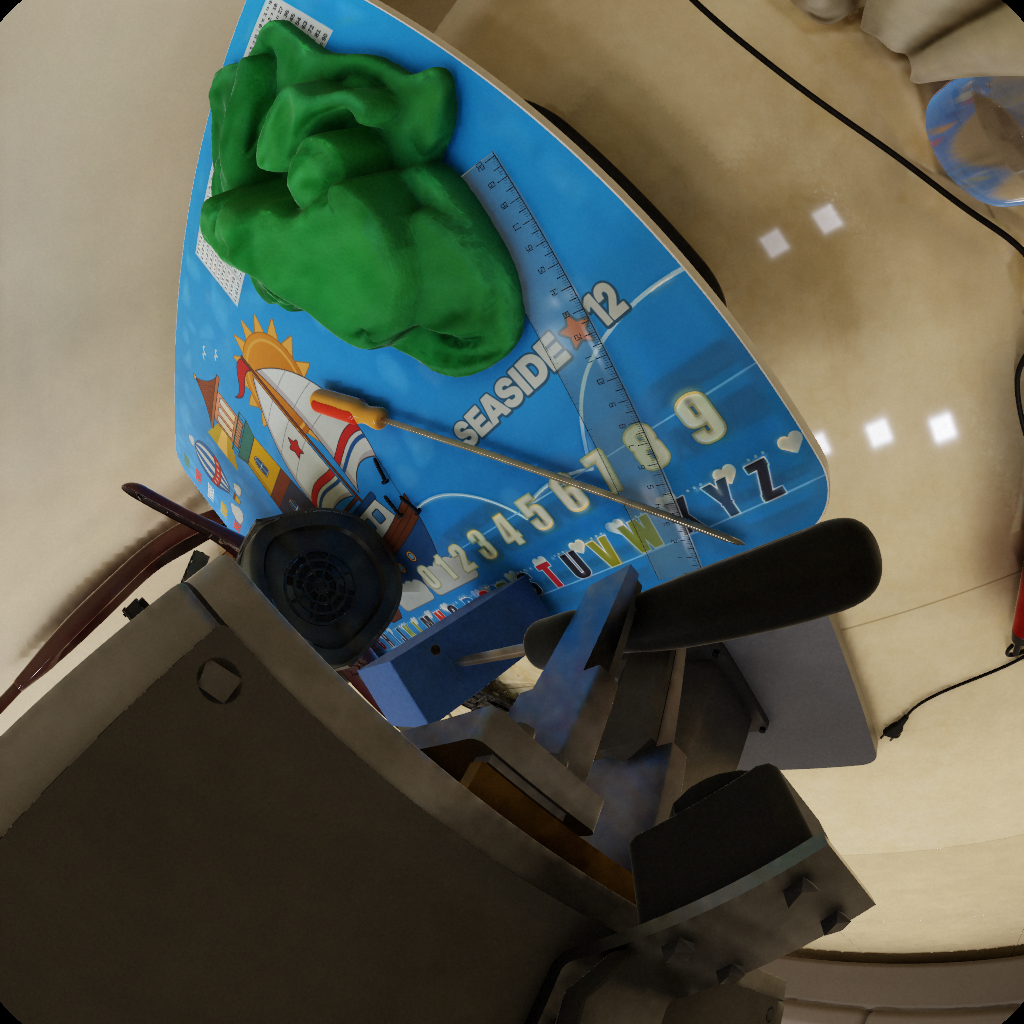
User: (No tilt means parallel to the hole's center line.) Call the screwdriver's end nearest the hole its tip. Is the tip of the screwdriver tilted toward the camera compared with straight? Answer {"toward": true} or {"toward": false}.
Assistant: {"toward": false}

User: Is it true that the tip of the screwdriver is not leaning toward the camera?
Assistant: Yes

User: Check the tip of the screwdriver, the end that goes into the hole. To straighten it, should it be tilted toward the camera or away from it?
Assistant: Toward the camera

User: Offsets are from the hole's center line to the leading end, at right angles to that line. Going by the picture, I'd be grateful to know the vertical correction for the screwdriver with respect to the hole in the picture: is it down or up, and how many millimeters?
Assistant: Up, 8.6 mm
